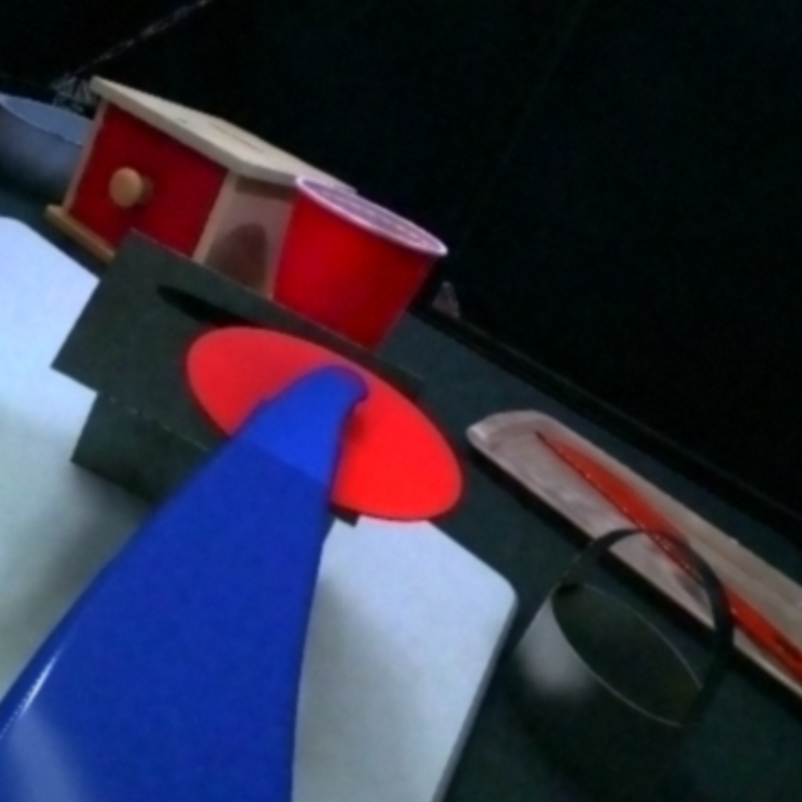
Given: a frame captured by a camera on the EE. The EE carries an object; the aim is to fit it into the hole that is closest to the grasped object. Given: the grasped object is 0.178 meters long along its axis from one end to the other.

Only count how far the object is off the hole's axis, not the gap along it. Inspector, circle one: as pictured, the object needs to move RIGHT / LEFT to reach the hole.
Left
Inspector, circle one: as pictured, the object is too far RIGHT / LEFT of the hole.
Right
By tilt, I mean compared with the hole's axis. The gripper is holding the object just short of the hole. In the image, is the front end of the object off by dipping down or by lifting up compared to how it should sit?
up
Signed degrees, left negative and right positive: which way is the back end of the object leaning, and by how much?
-4.7°
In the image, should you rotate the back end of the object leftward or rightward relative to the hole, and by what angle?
Rightward, 4.7°
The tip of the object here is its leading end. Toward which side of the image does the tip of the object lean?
Right
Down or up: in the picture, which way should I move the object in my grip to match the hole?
up
